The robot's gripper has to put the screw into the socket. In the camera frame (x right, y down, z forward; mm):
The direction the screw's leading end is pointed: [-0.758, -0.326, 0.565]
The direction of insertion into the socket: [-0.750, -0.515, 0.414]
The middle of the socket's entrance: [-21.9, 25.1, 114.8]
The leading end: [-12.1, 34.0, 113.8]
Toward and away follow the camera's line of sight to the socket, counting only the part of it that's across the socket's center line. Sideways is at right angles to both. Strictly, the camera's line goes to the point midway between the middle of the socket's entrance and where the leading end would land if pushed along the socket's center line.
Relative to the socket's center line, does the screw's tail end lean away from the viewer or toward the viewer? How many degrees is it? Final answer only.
Toward, 13°

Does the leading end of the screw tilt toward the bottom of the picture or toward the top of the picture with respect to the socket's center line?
Down

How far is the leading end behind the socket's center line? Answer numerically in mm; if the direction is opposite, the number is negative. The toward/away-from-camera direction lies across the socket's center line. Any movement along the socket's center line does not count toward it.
4.8
